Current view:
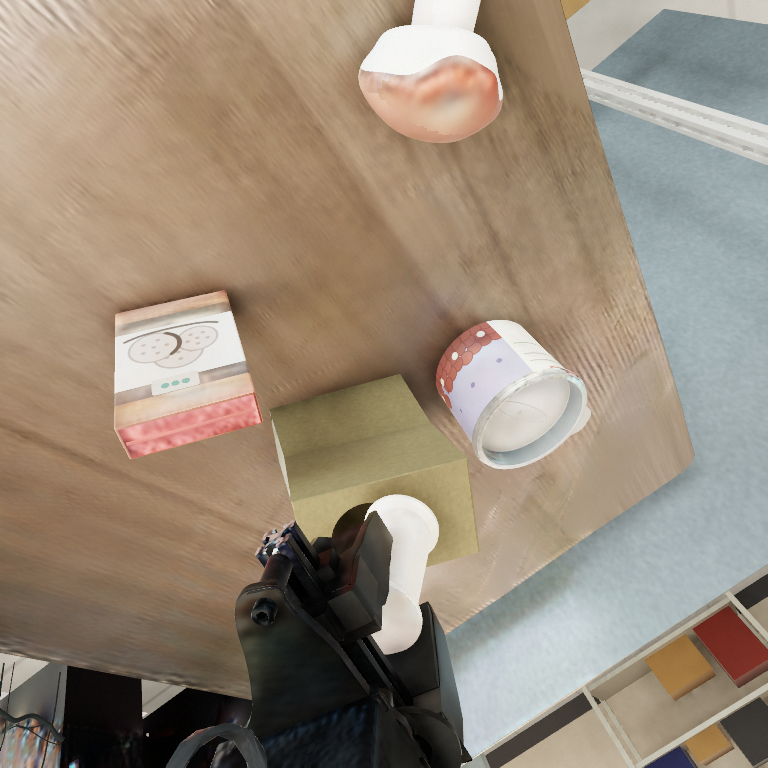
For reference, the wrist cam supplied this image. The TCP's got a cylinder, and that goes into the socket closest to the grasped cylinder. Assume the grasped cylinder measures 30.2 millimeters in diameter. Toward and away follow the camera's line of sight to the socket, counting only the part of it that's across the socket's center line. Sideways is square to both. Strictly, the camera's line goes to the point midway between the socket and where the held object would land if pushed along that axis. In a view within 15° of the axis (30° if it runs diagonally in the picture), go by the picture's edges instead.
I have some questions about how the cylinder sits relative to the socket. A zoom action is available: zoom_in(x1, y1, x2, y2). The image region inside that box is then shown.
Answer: zoom_in(250, 400, 500, 650)
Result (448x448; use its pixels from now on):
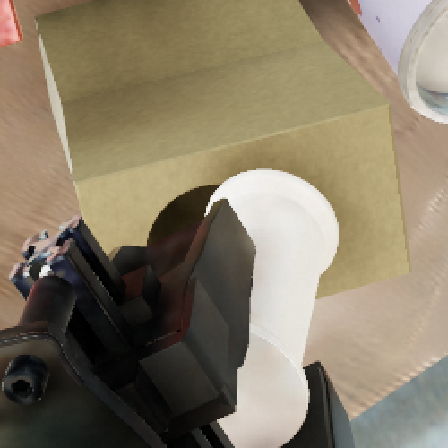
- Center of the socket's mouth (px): (211, 245)
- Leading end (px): (271, 226)
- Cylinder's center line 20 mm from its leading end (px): (255, 284)
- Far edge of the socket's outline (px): (236, 295)
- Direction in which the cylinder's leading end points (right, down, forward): [0.20, -0.36, 0.91]
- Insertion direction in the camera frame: [-0.23, -0.22, 0.95]
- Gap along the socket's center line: 1.2 cm
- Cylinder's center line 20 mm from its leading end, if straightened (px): (297, 272)
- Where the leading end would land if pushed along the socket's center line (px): (259, 203)
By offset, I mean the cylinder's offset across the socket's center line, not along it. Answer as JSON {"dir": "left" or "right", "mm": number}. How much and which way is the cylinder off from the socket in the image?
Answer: {"dir": "right", "mm": 14}
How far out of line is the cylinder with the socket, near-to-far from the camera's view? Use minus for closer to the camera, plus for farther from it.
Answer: -4 mm
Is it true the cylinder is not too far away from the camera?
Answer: Yes
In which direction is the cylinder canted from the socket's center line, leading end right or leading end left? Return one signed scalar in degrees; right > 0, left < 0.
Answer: 26
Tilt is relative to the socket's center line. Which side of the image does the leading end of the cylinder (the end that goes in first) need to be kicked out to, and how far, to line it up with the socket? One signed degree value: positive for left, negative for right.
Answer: 26°
